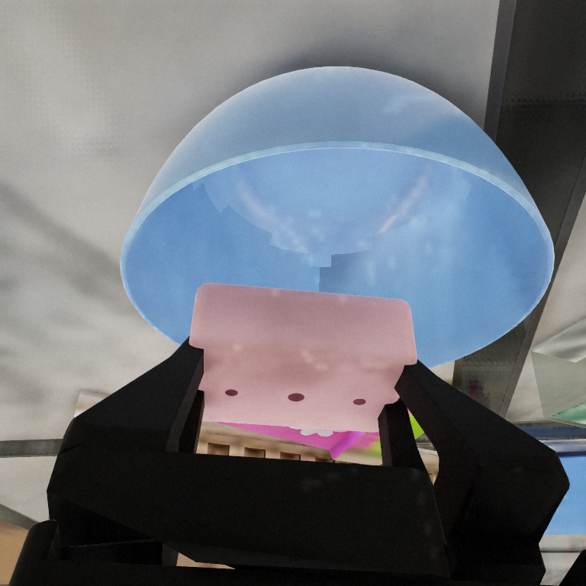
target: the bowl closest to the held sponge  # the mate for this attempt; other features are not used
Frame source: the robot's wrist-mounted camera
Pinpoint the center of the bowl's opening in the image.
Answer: (332, 296)

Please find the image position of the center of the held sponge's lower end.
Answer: (296, 329)

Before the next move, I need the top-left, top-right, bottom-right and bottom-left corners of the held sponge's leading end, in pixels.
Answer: (200, 278), (408, 296), (376, 371), (199, 357)

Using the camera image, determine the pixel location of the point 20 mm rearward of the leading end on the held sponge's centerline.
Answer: (296, 384)

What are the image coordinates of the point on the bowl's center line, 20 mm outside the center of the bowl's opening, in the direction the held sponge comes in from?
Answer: (333, 346)

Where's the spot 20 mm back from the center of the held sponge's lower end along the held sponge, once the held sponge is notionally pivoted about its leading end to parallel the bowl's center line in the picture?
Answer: (295, 387)

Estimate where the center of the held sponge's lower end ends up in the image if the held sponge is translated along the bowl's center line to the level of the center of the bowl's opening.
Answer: (297, 272)

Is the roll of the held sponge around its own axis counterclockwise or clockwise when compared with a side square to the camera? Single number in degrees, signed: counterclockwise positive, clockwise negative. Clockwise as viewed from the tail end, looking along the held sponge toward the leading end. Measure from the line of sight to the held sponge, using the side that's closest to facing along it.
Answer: -7

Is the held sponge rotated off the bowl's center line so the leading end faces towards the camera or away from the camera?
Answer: Away

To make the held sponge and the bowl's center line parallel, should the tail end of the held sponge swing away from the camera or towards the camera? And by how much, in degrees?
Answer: Away, 6 deg

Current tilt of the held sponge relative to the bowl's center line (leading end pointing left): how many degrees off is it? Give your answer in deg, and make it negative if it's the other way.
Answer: 0

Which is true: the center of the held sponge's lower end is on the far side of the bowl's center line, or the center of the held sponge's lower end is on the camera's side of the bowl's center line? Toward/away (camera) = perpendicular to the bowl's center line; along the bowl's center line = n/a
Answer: Camera's side

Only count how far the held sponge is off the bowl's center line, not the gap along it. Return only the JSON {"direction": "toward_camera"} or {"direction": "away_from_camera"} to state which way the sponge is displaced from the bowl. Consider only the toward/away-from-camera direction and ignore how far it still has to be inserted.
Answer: {"direction": "toward_camera"}

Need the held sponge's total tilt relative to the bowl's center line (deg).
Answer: 6 deg
